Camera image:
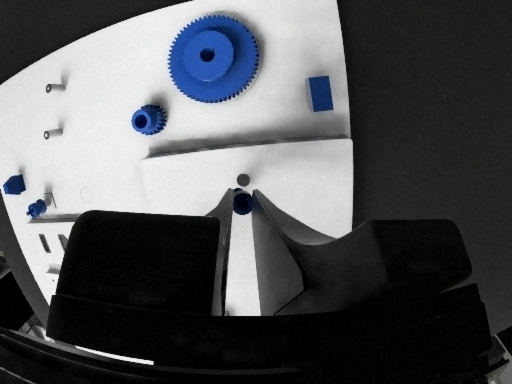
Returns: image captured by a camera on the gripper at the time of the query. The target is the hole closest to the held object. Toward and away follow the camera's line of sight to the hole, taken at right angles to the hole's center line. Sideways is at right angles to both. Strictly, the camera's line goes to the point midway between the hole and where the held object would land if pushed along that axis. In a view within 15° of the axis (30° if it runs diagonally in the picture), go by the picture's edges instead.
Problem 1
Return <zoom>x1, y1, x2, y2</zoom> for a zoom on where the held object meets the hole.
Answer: <zoom>190, 140, 290, 240</zoom>
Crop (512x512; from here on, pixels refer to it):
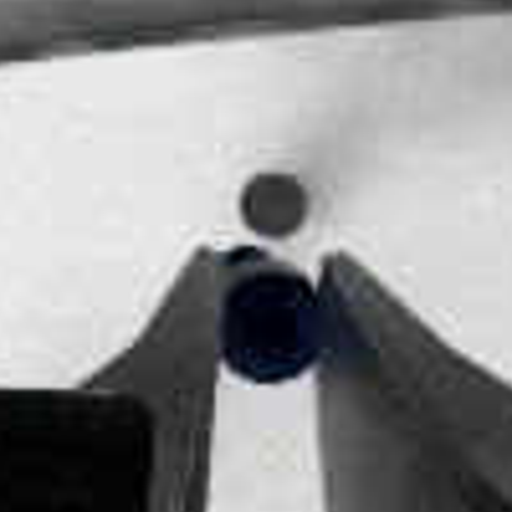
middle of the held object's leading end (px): (245, 275)
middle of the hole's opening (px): (273, 205)
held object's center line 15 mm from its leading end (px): (258, 301)
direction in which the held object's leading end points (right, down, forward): [-0.17, -0.20, 0.97]
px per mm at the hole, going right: 7.6
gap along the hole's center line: 7.4 mm
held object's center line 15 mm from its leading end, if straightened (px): (229, 316)
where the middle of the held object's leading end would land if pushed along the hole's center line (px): (252, 257)

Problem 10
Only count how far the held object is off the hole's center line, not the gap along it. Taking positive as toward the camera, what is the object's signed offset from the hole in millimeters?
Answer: -7.9 mm

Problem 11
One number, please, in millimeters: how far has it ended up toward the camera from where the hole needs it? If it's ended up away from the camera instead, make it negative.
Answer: -7.9 mm

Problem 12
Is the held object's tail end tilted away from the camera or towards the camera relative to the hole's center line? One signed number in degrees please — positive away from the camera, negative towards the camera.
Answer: -11

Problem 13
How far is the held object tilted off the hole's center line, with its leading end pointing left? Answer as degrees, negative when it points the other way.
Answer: 10
